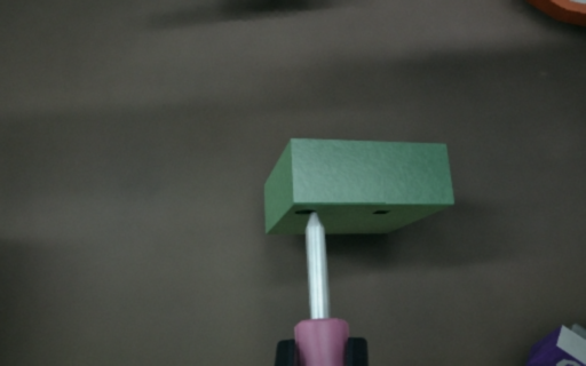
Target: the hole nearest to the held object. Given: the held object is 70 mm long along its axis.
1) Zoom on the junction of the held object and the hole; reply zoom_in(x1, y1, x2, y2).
zoom_in(250, 170, 370, 290)
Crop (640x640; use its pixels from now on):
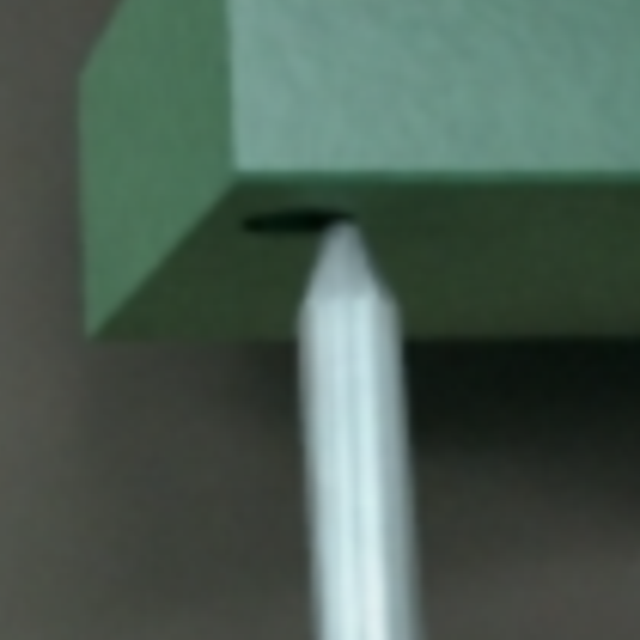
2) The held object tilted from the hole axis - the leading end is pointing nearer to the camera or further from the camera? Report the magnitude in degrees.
Further, 10°
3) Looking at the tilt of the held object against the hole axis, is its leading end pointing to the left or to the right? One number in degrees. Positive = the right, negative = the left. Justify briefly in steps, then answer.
Leading end at (341, 225)
20 mm back along its center line: (359, 486)
If it were straight, that would be at (356, 495)
The difference has a component of 2.3 px to the right
At about 13.92 px/mm, that's 2.3 / 13.92 = 0.2 mm
Its tail end leans asin(0.2 / 20) = 1° that way, so its leading end points to the left
So: -1
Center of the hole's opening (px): (298, 222)
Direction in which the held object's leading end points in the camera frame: [-0.04, -0.90, 0.42]
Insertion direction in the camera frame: [-0.04, -0.96, 0.27]
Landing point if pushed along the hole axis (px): (340, 204)
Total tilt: 10°
